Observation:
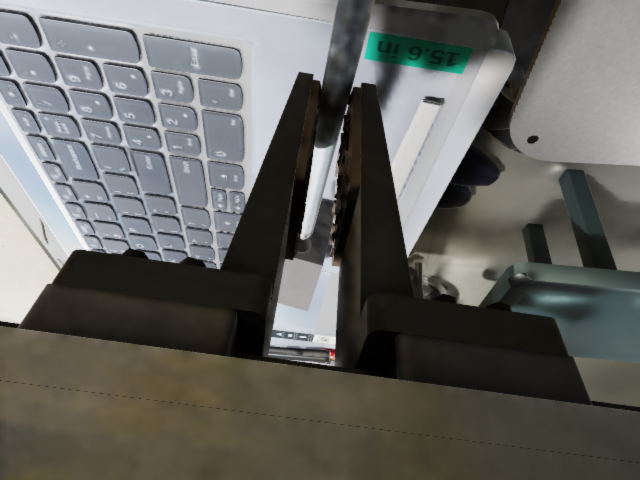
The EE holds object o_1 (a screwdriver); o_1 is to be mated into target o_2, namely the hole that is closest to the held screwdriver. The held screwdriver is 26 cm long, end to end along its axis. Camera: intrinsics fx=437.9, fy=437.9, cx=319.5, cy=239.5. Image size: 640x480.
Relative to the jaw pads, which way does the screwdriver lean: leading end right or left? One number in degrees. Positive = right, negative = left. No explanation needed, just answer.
-1
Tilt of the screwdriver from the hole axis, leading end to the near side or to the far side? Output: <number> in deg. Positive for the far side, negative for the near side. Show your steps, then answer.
Leading end at (303, 237)
50 mm back along its center line: (314, 185)
If it were straight, that would be at (319, 166)
The difference has a component of 17.9 px to the near side
At about 1.96 px/mm, that's 17.9 / 1.96 = 9.1 mm
Its tail end leans asin(9.1 / 50) = 10° that way, so its leading end points to the far side
Final answer: 10
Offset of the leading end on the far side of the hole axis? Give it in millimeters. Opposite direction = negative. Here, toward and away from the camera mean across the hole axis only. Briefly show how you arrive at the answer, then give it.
Leading end at (303, 237), hole at (301, 244)
Gap along the axis ≈ 2.0 mm
Pushed straight in, it lands at (302, 239)
Its miss has a component of 4.4 px to the far side
Scale that way ≈ 1.73 px/mm
Offset = 4.4 / 1.73 = 2.5 mm
Final answer: 2.5
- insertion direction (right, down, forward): [-0.16, 0.54, 0.82]
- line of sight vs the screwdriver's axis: 24 deg
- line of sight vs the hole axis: 33 deg
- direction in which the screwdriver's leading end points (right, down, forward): [-0.12, 0.39, 0.91]
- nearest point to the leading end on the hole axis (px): (302, 242)
